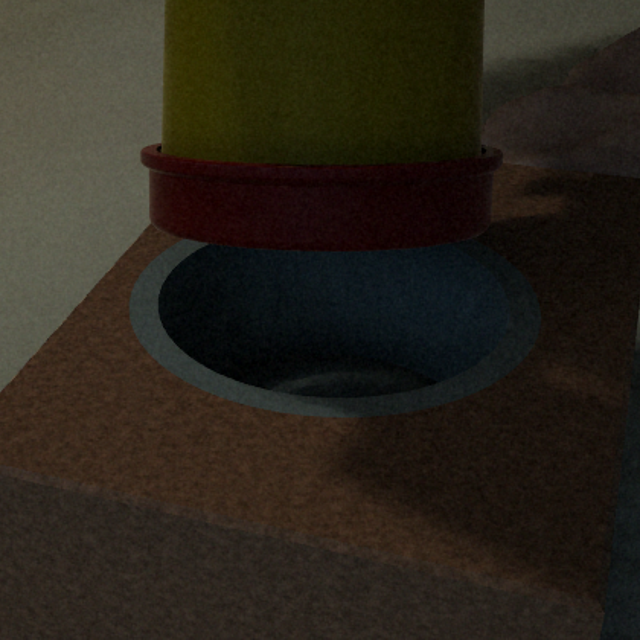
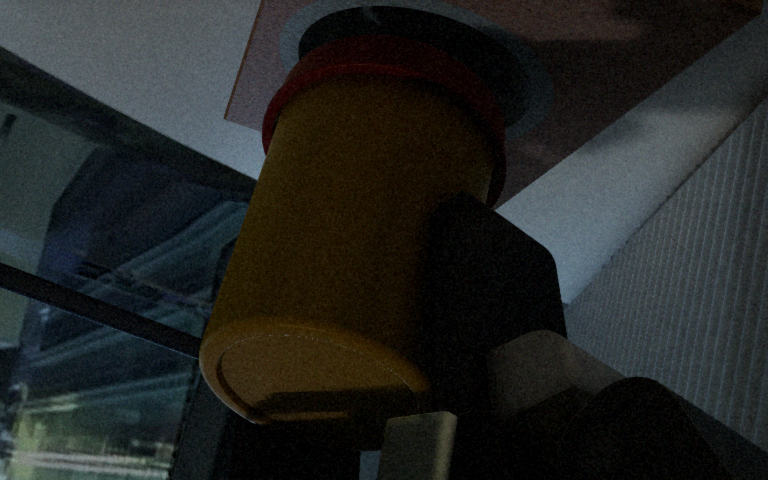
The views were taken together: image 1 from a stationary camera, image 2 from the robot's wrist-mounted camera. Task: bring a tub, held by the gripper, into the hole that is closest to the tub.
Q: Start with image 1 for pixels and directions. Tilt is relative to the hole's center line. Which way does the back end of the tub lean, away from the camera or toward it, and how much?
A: Away from the camera, 18 degrees.

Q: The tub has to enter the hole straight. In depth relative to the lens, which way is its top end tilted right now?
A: Away from the lens

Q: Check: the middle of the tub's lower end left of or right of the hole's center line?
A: Left

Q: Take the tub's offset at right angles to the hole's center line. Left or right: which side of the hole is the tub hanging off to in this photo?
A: left

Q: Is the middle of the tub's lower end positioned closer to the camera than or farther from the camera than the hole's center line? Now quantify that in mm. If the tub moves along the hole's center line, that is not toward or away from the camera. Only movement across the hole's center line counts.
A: 0.3 mm farther
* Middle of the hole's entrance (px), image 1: (330, 298)
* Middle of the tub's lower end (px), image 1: (316, 224)
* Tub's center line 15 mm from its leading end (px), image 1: (319, 103)
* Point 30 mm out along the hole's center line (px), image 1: (337, 75)
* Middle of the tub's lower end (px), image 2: (391, 125)
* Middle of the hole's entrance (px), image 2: (413, 80)
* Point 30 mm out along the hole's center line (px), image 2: (378, 225)
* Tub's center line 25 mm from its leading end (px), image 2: (363, 227)
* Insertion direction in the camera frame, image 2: [0.22, -0.91, 0.34]
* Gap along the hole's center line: 10.4 mm
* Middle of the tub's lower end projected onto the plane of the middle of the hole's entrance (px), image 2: (403, 76)
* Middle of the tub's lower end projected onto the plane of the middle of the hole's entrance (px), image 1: (315, 296)
